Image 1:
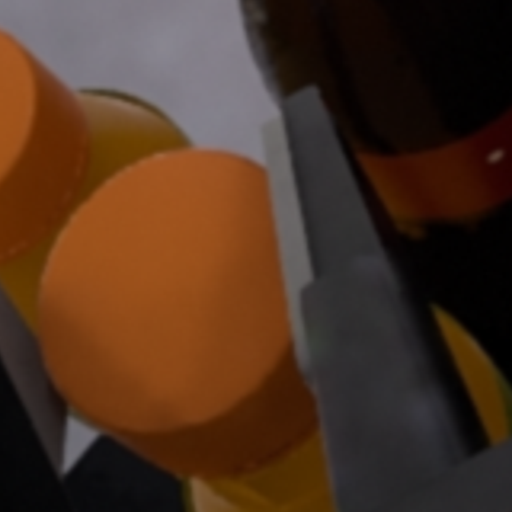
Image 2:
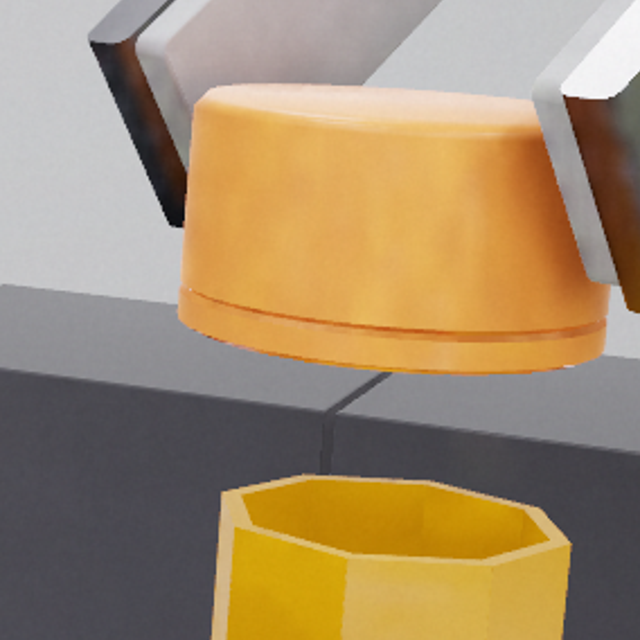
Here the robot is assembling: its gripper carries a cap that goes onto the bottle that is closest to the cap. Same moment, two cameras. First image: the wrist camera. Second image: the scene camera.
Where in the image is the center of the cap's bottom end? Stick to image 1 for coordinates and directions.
(229, 334)
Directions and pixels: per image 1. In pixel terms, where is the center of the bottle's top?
(245, 369)
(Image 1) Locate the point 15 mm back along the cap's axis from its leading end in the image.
(179, 291)
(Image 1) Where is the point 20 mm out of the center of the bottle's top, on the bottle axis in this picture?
(182, 317)
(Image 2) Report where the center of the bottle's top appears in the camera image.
(391, 517)
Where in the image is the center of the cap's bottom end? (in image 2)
(388, 334)
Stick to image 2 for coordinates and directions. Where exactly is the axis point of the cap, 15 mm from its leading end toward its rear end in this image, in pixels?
(404, 139)
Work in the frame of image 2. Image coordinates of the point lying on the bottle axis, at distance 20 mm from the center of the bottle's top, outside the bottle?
(413, 257)
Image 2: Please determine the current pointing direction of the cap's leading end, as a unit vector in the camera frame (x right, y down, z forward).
[-0.06, 0.98, 0.18]
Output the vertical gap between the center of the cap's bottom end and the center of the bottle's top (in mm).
14 mm
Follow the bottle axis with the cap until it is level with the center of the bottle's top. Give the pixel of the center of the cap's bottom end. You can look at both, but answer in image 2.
(373, 506)
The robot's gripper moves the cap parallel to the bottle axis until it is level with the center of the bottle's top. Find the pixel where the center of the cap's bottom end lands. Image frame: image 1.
(269, 369)
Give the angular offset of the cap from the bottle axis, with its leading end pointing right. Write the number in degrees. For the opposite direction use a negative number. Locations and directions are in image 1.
0
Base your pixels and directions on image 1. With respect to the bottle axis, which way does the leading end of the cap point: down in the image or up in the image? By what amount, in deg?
0°
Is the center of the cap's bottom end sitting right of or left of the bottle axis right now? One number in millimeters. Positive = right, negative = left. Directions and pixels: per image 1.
+3
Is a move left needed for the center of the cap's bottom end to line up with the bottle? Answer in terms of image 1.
yes
